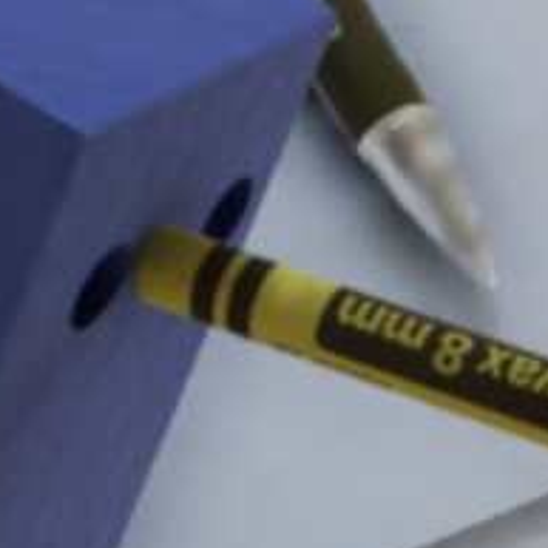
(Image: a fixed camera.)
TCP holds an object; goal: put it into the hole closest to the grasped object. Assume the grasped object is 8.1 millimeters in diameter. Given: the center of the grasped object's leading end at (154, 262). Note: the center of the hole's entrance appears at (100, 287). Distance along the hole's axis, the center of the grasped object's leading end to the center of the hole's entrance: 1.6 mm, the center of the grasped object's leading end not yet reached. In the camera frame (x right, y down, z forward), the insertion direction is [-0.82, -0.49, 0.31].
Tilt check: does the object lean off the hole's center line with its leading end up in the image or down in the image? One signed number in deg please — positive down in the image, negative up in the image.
+11
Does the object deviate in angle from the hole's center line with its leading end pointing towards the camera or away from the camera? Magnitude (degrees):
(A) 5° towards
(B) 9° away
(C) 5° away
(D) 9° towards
C
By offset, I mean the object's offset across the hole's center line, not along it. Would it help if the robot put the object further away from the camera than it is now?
No
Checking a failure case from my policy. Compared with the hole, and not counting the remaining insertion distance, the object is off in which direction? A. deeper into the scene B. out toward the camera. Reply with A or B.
A
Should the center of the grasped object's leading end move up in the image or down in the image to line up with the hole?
Down
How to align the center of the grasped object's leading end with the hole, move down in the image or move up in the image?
Down
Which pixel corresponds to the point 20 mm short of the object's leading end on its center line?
(334, 326)
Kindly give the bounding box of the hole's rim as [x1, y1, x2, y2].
[70, 243, 130, 331]
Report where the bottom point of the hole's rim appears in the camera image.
(74, 330)
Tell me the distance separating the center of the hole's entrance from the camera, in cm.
40.2 cm
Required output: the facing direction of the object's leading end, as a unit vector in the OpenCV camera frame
[-0.88, -0.30, 0.37]
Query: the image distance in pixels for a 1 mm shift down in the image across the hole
10.2
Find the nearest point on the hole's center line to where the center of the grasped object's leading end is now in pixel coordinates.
(113, 295)
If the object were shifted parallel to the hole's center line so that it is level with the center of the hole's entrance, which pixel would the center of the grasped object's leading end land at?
(141, 254)
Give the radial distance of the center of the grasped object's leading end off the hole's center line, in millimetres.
7.5
